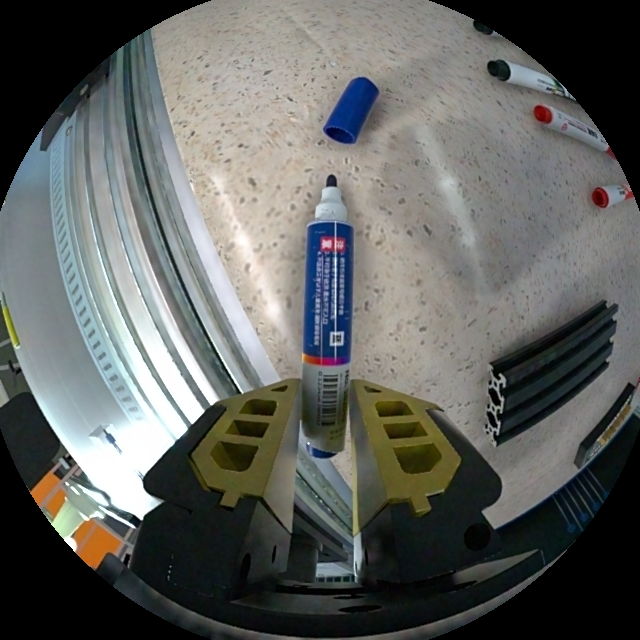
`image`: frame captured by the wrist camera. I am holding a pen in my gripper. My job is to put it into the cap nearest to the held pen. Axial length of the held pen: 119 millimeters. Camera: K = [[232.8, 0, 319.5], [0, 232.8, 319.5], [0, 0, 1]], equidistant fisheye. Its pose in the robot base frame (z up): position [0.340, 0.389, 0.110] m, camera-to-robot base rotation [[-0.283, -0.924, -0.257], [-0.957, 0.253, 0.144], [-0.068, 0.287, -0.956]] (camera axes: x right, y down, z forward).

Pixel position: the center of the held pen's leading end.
(331, 174)

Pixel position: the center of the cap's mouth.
(339, 135)

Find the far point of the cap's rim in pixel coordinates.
(337, 140)

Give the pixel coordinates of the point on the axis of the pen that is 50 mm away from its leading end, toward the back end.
(328, 293)

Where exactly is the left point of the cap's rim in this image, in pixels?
(325, 130)

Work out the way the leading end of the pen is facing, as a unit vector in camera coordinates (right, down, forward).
[0.03, -0.99, -0.10]

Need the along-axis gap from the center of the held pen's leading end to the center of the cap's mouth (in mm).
19.6 mm

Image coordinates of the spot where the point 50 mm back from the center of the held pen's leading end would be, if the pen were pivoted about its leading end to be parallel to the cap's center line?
(286, 282)

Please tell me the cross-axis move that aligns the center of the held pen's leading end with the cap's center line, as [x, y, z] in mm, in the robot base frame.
[2.7, 3.4, -0.2]

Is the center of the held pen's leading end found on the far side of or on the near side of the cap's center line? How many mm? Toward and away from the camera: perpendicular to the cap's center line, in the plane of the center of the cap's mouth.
near side, 0.9 mm

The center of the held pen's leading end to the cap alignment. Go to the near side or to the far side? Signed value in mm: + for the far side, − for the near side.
0.9

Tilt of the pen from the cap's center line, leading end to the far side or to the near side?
far side

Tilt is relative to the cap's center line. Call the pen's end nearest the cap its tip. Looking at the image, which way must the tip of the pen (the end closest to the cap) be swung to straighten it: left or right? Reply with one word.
right

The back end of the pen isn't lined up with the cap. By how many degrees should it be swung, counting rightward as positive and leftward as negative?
-19°

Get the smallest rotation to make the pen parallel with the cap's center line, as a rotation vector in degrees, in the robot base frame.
[-7, -8, -21]

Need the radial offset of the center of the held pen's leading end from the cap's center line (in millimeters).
4.3 mm
